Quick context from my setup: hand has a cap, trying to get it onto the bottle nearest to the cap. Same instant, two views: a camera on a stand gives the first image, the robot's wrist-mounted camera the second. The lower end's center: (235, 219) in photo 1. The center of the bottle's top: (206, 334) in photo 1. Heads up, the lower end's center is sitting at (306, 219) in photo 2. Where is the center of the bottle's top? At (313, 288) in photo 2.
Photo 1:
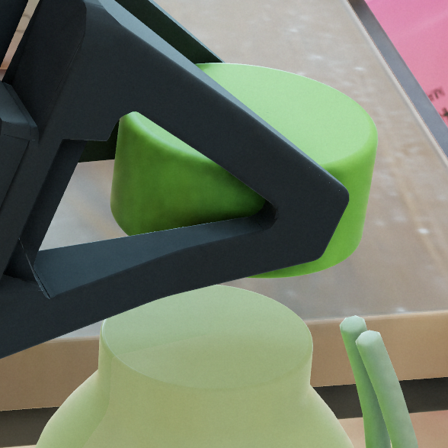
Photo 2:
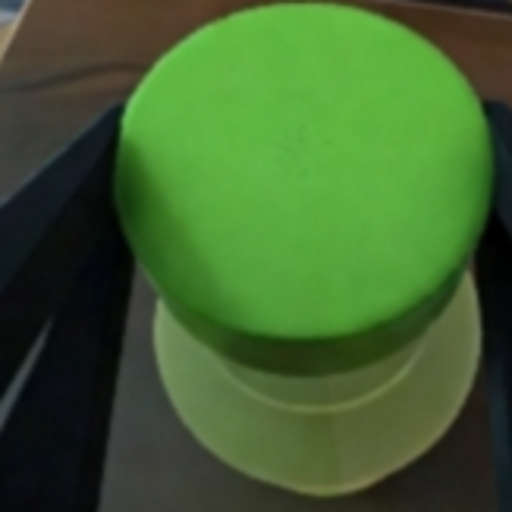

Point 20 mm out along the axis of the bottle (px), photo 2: (310, 257)
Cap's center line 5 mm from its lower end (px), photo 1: (239, 195)
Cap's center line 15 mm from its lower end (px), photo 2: (303, 175)
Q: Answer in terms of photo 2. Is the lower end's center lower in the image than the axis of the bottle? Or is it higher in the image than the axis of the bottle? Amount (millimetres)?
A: 4.7 mm higher
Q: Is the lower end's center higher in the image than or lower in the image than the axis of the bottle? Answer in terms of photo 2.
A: Higher
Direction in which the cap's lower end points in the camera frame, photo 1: [-0.12, 0.87, 0.47]
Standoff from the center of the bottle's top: 24.2 mm
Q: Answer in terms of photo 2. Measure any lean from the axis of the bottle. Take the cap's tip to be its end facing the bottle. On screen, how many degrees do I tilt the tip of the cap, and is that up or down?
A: 4°, up
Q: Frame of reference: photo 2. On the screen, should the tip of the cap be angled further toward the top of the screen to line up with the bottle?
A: Yes
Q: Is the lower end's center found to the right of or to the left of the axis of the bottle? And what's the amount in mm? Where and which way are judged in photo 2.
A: 0.5 mm left
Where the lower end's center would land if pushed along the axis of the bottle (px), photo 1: (228, 329)
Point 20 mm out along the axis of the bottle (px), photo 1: (212, 243)
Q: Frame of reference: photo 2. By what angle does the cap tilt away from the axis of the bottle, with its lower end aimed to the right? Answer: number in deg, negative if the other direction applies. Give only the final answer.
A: 0
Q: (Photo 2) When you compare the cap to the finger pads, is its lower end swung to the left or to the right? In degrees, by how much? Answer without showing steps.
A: 2° right
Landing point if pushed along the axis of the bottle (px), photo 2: (310, 262)
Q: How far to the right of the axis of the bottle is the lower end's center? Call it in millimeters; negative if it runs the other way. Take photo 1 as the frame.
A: 4.1
